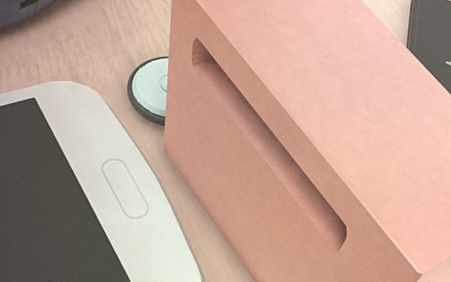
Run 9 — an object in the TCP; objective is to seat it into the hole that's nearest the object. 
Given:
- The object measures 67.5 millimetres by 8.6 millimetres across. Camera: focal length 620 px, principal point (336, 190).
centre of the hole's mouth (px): (262, 139)
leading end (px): (160, 184)
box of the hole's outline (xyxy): [191, 39, 345, 250]
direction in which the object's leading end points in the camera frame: [0.79, -0.35, 0.51]
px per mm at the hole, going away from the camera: 1.7
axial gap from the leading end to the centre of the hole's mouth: 31.1 mm
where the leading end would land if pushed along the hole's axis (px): (269, 137)
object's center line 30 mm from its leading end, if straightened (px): (29, 241)

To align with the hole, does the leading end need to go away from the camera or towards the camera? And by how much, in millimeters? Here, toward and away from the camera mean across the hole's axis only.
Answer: away, 4.1 mm

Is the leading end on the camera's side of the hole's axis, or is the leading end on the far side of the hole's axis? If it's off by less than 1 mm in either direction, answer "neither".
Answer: camera's side

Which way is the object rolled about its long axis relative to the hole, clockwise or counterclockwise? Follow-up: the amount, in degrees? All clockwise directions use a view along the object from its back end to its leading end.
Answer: clockwise, 4.3°

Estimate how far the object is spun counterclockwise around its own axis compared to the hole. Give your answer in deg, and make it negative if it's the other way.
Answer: -4.3

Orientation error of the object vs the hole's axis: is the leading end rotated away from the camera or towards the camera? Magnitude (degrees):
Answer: towards, 0.7°

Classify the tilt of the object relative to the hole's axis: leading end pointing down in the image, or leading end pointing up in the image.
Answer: down
